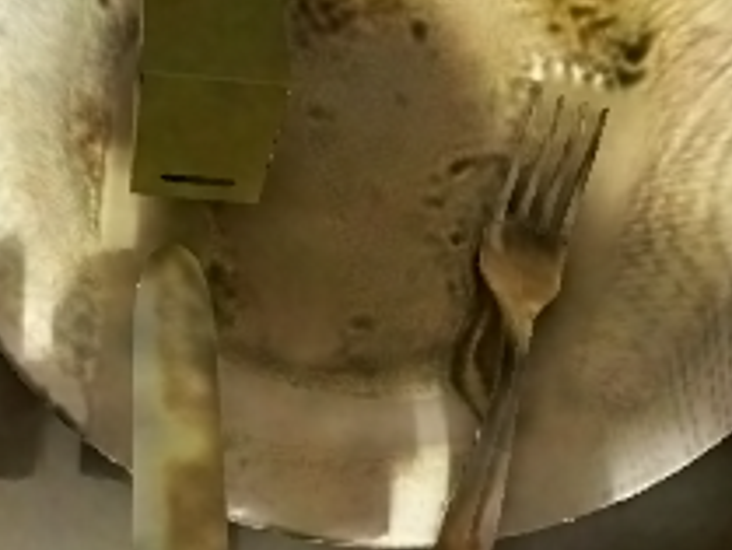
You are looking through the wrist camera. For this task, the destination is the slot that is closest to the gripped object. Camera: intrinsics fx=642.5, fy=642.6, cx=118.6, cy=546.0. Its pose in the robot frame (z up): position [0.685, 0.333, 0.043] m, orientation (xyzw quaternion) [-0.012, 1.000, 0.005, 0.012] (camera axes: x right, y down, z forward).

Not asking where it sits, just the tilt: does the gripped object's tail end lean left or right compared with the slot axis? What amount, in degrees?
0°
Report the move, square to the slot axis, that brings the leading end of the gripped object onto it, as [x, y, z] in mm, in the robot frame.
[-6.5, 0.5, -1.1]
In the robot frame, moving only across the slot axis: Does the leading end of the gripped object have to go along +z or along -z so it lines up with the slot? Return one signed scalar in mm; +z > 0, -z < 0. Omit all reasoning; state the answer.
-1.1
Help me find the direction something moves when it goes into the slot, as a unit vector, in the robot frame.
[0.00, -0.91, -0.42]
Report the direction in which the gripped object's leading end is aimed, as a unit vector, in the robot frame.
[0.01, -0.91, -0.42]
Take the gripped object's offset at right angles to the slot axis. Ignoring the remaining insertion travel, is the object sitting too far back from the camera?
No.
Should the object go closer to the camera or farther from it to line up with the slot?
Farther
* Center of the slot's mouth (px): (198, 180)
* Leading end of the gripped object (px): (172, 244)
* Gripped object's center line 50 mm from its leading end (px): (174, 423)
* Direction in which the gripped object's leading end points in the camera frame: [0.03, -0.91, 0.41]
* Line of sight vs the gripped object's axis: 41°
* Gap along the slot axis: 23.8 mm
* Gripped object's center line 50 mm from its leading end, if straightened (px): (173, 422)
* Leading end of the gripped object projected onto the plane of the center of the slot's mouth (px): (172, 175)
